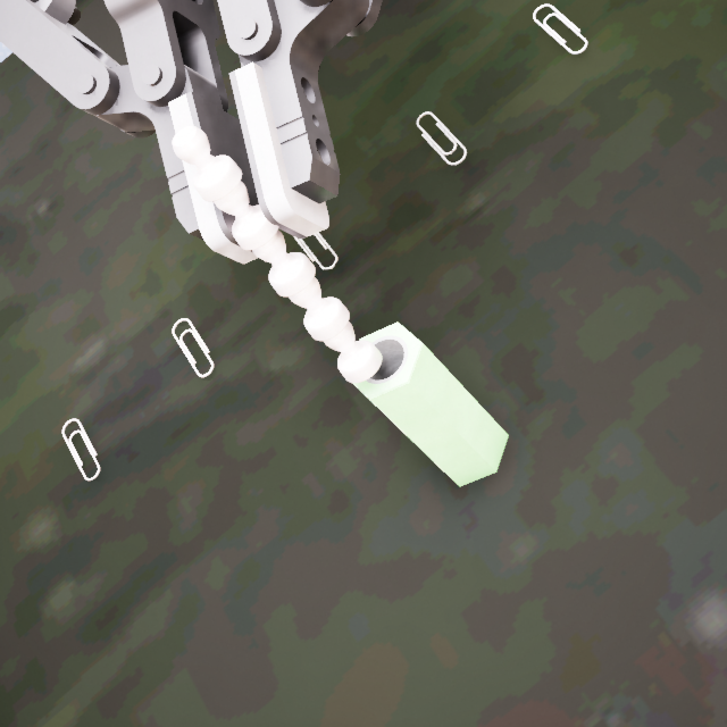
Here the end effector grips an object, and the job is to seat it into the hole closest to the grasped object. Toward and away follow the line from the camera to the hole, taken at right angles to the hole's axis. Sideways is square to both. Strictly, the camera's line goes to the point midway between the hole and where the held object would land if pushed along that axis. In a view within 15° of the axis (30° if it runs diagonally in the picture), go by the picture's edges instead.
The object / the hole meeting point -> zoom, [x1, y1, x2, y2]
[280, 300, 470, 490]
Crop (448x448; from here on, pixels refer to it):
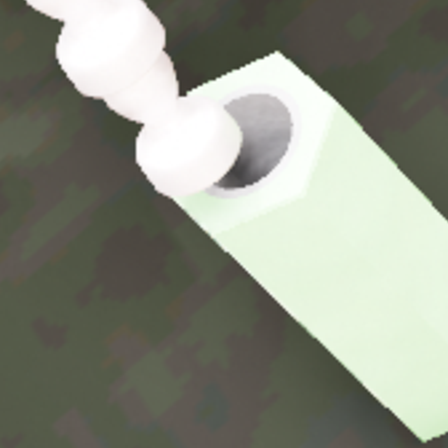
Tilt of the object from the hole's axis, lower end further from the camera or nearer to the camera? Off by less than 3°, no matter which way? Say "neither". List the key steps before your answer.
Lower end at (198, 159)
20 mm back along its center line: (100, 32)
If it were straight, that would be at (103, 63)
The difference has a component of 27.5 px further from the camera
At about 7.02 px/mm, that's 27.5 / 7.02 = 3.9 mm
Its tail end leans asin(3.9 / 20) = 11° that way, so its lower end points nearer to the camera
=> nearer
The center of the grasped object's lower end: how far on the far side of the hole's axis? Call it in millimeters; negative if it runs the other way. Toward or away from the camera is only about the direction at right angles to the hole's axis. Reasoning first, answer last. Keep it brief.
Lower end at (198, 159), hole at (244, 141)
Gap along the axis ≈ 6.8 mm
Pushed straight in, it lands at (229, 190)
Its miss has a component of 24.8 px nearer to the camera
Scale that way ≈ 6.98 px/mm
Offset = 24.8 / 6.98 = 3.6 mm
=> -3.6
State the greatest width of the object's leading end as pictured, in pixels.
103 px
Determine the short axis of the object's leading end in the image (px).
60 px
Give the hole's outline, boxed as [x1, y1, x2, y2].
[196, 92, 292, 189]
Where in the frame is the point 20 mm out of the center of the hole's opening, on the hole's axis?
(152, 46)
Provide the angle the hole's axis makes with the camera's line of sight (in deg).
43°
